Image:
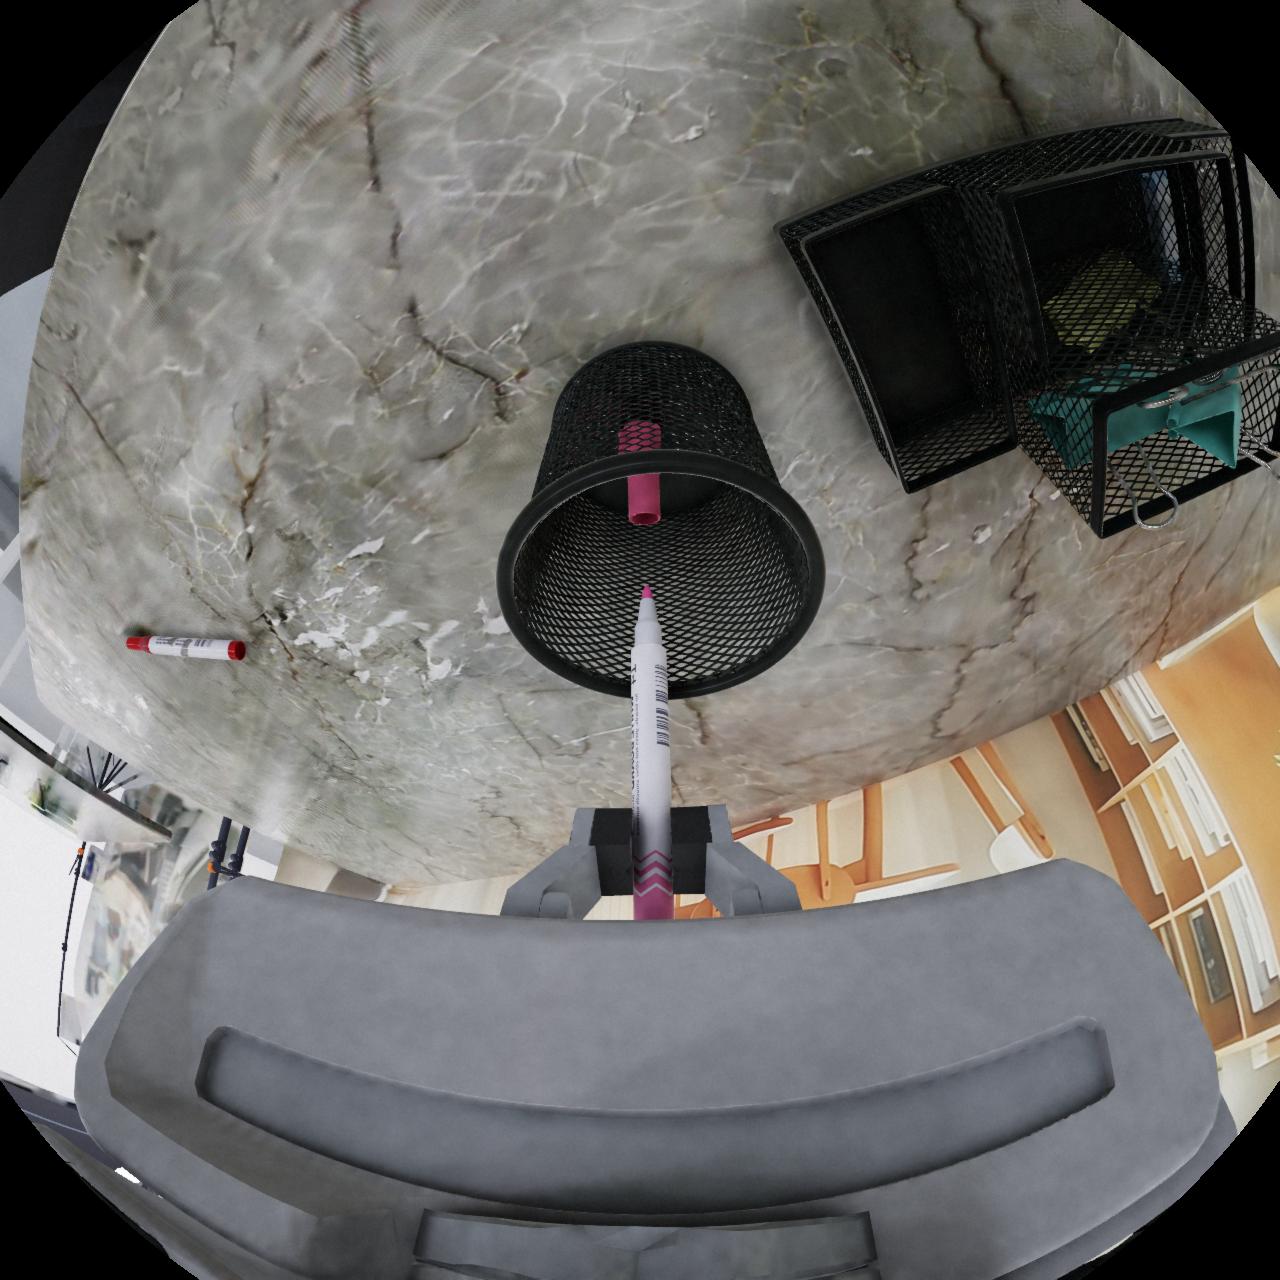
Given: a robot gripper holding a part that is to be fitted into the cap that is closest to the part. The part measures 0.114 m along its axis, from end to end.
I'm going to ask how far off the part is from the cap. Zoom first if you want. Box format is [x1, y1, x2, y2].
[520, 500, 730, 710]
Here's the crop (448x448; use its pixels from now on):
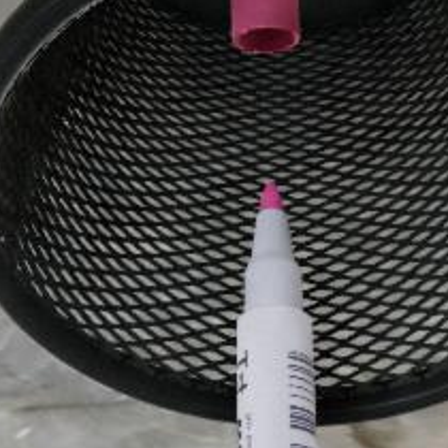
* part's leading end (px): (270, 182)
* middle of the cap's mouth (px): (266, 39)
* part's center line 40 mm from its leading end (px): (276, 425)
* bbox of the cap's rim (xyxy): [236, 27, 295, 51]
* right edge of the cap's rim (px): (295, 38)
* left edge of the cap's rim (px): (236, 40)
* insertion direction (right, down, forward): [-0.03, -0.98, 0.19]
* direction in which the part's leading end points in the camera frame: [-0.01, -0.88, 0.47]
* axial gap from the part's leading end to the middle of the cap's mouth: 23 mm
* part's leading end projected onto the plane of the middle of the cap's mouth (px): (266, 43)
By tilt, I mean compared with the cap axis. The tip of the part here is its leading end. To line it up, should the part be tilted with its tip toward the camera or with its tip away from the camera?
Tilt it 17° with its tip toward the camera.
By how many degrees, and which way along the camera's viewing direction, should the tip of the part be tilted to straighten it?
17° toward the camera
